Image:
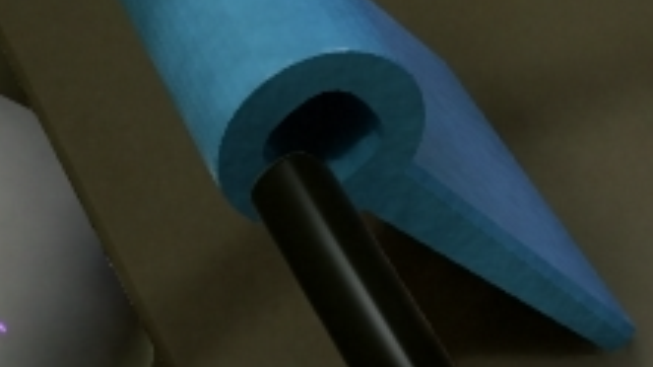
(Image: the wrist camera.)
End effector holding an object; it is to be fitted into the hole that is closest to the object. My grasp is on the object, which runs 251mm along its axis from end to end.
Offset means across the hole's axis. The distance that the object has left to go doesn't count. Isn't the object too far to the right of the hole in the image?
No
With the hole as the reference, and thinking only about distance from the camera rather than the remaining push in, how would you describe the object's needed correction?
Further from the camera
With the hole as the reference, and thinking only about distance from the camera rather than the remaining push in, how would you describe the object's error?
Closer to the camera than the target
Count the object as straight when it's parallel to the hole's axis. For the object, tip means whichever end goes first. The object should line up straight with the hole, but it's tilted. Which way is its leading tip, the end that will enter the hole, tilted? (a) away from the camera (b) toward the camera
b
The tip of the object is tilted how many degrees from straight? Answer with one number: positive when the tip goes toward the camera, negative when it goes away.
+6°
